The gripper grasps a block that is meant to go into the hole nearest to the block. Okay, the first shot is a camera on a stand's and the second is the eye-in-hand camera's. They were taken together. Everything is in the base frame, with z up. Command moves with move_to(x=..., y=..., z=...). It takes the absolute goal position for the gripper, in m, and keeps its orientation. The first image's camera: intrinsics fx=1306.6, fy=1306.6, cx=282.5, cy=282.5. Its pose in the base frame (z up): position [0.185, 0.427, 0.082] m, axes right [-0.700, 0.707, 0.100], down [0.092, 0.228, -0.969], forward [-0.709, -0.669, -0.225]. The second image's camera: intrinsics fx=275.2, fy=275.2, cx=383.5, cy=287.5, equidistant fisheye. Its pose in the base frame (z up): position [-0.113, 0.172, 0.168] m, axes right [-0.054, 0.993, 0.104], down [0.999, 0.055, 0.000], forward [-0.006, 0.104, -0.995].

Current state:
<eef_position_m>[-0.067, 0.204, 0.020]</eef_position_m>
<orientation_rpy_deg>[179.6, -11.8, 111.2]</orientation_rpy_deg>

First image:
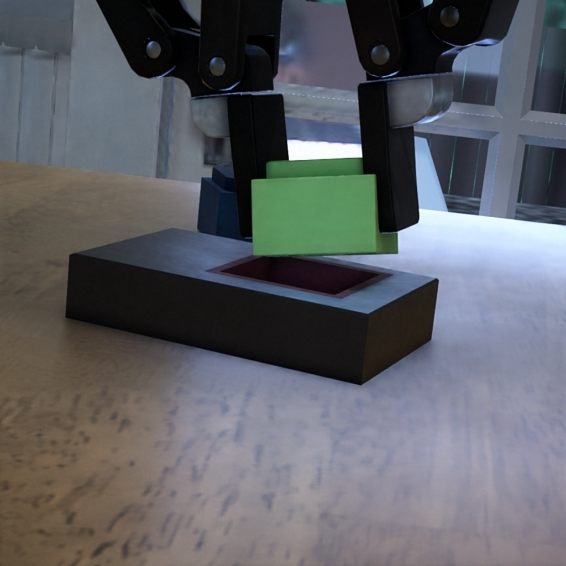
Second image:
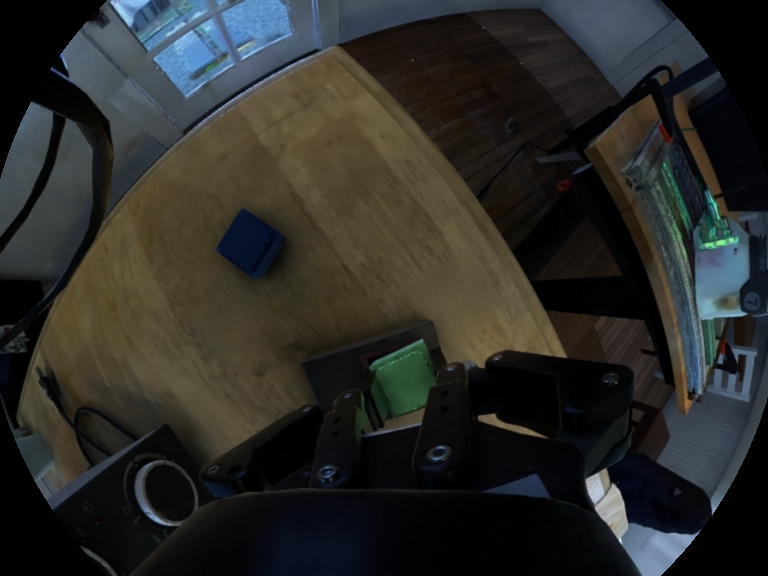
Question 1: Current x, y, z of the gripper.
[-0.067, 0.204, 0.020]
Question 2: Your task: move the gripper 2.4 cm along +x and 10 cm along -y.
move_to(x=-0.043, y=0.104, z=0.020)
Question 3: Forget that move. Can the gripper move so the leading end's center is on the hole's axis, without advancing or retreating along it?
move_to(x=-0.064, y=0.198, z=0.020)
